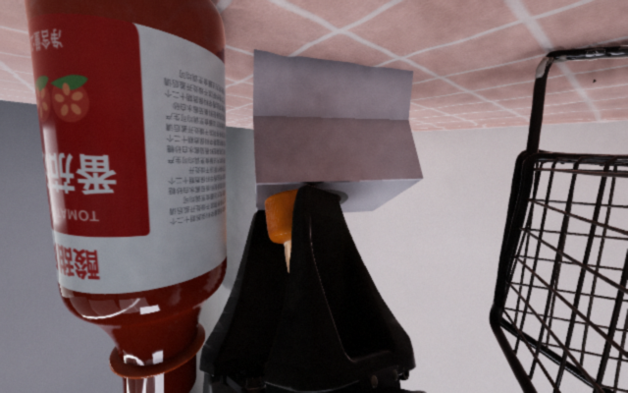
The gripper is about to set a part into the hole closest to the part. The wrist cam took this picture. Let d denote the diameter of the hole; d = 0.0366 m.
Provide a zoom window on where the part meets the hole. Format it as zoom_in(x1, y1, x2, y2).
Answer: zoom_in(190, 90, 390, 290)
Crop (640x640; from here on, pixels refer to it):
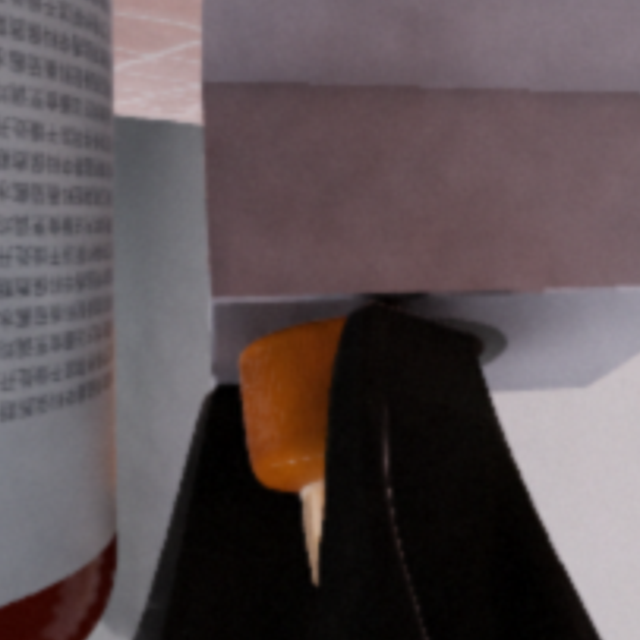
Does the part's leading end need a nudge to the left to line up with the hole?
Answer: No
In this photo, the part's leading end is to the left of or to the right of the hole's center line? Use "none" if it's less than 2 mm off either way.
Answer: Left
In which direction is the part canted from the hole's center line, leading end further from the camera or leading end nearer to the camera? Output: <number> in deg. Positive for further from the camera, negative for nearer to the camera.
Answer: 1
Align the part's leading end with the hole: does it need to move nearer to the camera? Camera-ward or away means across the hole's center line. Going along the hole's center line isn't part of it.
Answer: No
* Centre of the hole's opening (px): [381, 360]
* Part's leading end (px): [338, 350]
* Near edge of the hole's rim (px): [381, 327]
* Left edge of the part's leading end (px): [239, 362]
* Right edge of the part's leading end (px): [436, 339]
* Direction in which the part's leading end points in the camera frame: [-0.13, -0.94, 0.31]
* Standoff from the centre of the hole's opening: 1.0 mm
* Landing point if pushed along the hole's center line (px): [338, 344]
